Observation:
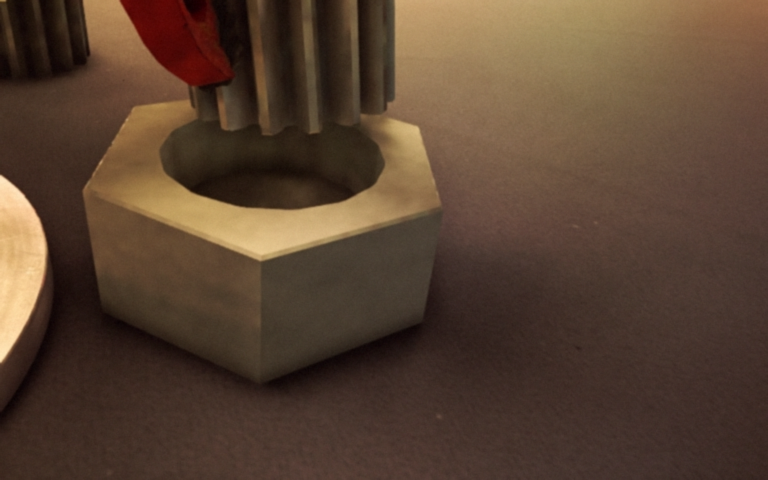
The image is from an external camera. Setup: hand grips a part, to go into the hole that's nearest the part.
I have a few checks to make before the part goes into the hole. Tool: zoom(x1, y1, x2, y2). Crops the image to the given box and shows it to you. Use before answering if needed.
zoom(40, 0, 470, 430)
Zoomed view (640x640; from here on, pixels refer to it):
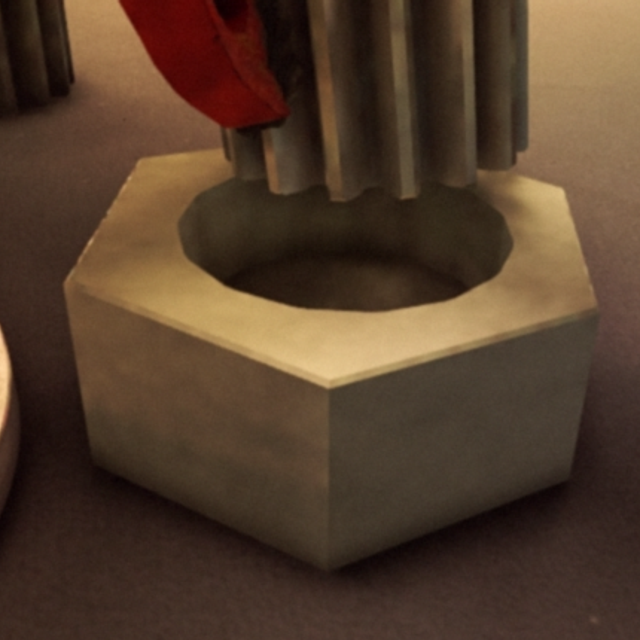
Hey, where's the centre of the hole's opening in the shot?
[350, 226]
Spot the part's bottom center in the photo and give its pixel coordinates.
[379, 149]
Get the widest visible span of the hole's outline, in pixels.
336 px
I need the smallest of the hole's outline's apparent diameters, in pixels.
149 px
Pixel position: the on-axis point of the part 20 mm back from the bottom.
[367, 2]
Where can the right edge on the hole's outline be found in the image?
[512, 234]
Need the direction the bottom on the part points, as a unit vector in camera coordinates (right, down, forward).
[0.01, 0.87, 0.50]
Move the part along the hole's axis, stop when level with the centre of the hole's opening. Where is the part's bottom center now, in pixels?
[378, 182]
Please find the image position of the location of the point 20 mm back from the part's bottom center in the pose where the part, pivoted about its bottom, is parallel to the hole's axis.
[384, 5]
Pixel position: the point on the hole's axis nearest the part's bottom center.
[350, 190]
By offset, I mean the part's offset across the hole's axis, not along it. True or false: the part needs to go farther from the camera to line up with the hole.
False
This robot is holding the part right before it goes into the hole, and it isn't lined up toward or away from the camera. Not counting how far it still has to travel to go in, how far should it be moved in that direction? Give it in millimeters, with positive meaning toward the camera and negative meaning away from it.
+14.6 mm
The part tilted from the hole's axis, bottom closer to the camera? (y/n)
yes
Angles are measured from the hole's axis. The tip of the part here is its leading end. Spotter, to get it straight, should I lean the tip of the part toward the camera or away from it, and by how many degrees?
Away from the camera, 4.5°
